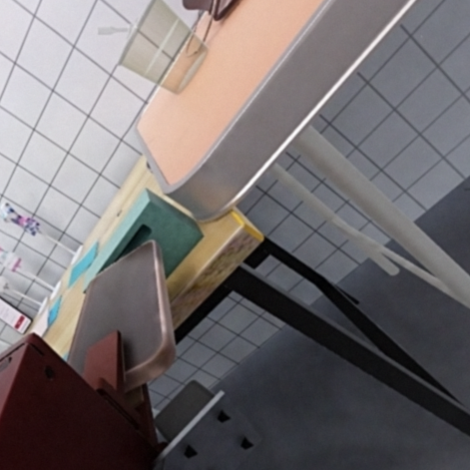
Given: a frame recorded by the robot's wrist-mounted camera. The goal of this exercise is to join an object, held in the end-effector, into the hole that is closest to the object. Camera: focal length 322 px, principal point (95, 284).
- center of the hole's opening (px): (124, 258)
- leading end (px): (123, 262)
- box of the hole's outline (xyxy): [97, 223, 153, 289]
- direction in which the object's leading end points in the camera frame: [0.12, -0.48, 0.87]
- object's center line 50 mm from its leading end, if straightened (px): (125, 291)
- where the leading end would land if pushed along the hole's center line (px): (122, 255)
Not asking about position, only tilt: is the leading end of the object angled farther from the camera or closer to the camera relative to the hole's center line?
farther
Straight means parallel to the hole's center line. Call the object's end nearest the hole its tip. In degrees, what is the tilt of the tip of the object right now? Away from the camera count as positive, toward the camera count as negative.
+4°
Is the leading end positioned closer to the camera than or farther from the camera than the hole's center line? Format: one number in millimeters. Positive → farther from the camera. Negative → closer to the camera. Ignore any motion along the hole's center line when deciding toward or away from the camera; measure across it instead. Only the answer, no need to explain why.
-3.2
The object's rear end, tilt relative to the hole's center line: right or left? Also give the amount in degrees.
left, 4 deg
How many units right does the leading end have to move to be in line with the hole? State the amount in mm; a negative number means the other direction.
+1.2
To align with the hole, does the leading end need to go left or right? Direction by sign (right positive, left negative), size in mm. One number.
+1.2
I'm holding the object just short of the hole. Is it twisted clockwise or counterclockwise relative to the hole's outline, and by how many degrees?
Clockwise, 19 degrees.
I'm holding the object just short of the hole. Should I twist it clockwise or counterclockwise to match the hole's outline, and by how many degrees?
Counterclockwise, 19 degrees.
